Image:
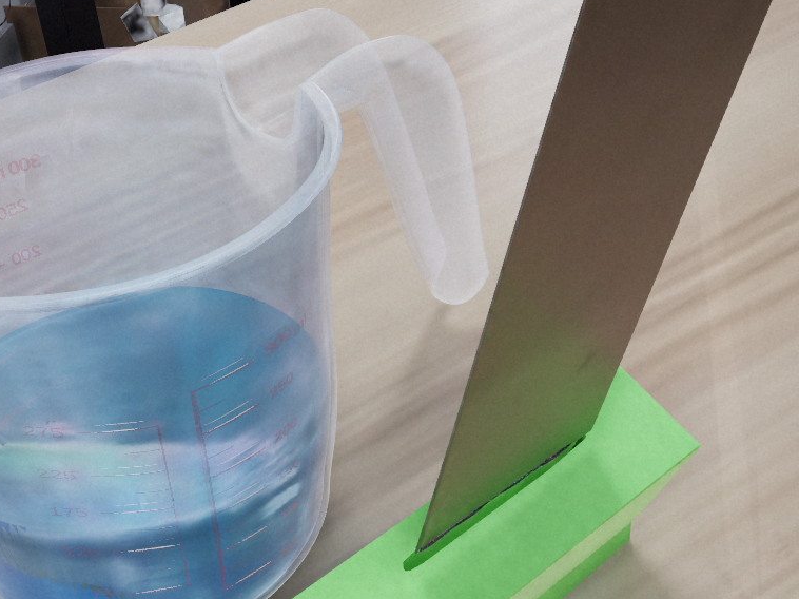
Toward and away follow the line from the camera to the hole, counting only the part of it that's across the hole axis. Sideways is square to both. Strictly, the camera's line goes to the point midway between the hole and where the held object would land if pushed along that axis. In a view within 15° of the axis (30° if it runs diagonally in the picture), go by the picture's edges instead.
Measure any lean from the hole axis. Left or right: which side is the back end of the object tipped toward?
Left

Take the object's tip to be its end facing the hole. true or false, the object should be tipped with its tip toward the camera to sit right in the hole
false
